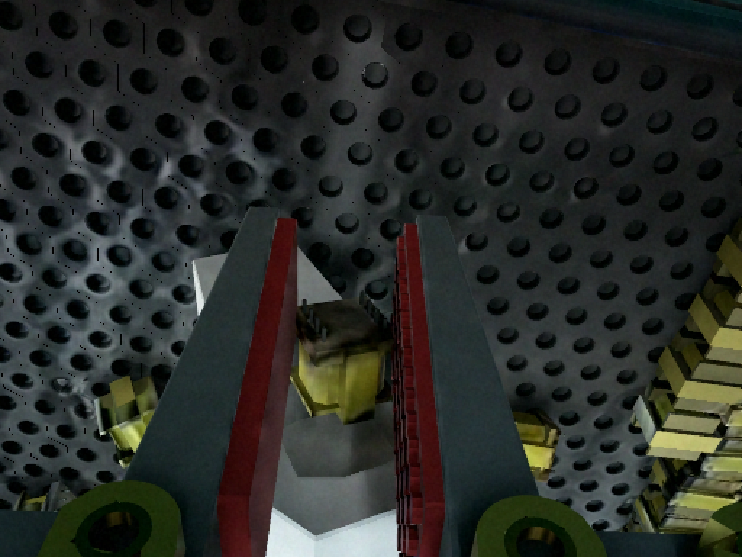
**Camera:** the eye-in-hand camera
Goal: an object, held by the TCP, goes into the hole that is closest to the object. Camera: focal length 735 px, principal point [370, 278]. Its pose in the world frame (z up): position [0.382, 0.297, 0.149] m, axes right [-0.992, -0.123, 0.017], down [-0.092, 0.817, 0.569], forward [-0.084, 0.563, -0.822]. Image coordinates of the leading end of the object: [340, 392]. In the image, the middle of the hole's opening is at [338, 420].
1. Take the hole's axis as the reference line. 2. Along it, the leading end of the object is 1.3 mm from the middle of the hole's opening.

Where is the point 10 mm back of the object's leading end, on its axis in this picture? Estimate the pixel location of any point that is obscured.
[342, 342]
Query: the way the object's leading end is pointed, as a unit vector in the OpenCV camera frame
[-0.06, 0.89, 0.45]
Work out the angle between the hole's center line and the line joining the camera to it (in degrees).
44.4
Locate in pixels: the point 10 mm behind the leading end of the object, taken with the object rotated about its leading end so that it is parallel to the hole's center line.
[341, 347]
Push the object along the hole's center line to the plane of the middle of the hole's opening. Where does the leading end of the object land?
[339, 397]
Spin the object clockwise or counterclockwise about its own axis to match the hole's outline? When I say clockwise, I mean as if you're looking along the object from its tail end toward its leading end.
counterclockwise
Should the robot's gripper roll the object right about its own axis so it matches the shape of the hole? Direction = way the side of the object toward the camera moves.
yes
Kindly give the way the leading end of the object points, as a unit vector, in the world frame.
[-0.06, 0.99, 0.14]
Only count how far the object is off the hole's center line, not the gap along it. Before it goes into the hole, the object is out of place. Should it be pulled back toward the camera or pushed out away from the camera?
Pulled back
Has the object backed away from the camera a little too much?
Yes
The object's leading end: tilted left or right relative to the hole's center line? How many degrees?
0.8° left
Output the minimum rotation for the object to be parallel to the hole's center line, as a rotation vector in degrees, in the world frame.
[-8, -1, 1]
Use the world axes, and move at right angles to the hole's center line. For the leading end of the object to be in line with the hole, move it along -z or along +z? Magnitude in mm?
5 mm +z
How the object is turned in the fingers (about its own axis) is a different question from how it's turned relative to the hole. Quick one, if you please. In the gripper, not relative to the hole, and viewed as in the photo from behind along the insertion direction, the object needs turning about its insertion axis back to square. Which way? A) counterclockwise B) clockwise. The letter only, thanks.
B
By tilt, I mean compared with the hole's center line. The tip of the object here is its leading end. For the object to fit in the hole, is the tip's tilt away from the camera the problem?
No
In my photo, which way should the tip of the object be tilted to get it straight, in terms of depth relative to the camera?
Away from the camera
